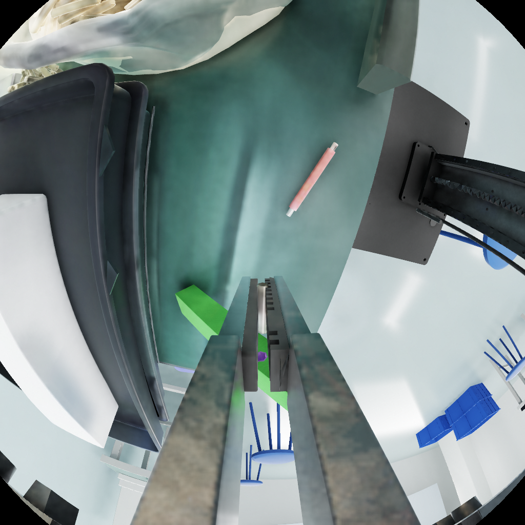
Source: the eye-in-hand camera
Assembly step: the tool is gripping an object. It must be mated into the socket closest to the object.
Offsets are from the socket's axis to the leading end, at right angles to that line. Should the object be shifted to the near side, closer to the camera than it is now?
Yes
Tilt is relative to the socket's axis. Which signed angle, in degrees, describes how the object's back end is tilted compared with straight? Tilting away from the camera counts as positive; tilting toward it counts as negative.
+9°
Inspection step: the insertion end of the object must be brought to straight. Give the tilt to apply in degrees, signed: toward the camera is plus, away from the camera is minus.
-9°
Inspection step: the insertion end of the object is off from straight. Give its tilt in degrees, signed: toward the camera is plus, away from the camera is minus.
9°
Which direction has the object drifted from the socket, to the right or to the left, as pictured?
It has drifted to the right.
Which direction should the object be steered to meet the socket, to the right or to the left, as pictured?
It should be steered to the left.
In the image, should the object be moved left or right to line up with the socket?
Left
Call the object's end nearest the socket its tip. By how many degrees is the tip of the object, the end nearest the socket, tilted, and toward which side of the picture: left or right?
7° to the left
